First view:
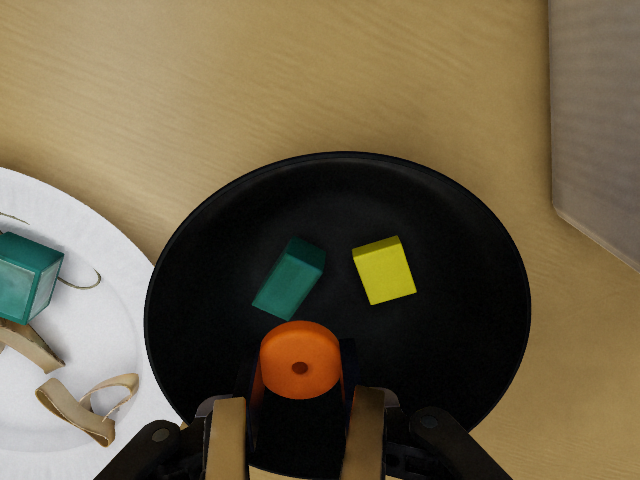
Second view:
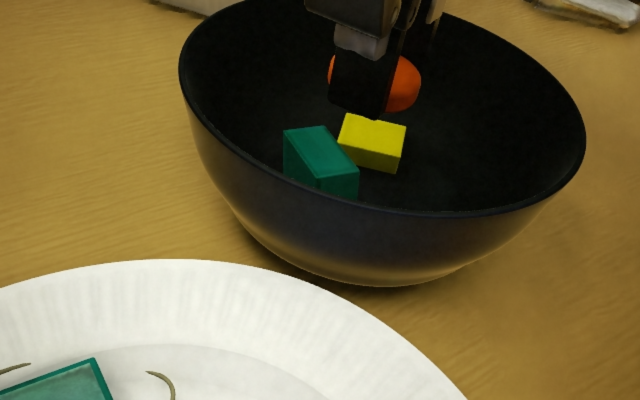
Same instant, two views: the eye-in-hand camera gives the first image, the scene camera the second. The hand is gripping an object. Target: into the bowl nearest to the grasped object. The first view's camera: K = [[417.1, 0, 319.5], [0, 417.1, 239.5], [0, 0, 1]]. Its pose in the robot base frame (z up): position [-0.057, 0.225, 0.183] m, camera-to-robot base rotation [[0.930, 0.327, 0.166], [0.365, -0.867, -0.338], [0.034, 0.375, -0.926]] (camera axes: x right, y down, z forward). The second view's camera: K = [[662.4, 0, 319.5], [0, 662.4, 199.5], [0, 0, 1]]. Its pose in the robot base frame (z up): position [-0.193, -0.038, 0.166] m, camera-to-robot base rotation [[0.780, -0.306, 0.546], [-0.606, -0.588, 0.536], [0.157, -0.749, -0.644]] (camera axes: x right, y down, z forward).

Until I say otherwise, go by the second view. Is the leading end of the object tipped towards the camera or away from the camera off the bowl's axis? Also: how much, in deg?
1° away
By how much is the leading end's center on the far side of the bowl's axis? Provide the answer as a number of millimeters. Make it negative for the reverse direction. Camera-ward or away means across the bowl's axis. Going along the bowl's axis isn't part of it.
-17.0
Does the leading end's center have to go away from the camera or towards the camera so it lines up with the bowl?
Away
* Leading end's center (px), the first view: (300, 353)
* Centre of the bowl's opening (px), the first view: (339, 345)
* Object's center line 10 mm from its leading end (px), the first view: (299, 368)
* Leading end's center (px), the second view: (371, 89)
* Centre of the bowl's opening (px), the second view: (385, 78)
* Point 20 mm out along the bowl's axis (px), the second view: (396, 35)
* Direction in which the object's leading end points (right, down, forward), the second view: [-0.18, 0.73, 0.66]
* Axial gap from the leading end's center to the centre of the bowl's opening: 3.0 mm
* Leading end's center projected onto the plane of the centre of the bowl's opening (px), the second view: (369, 95)
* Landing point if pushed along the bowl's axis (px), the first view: (300, 348)
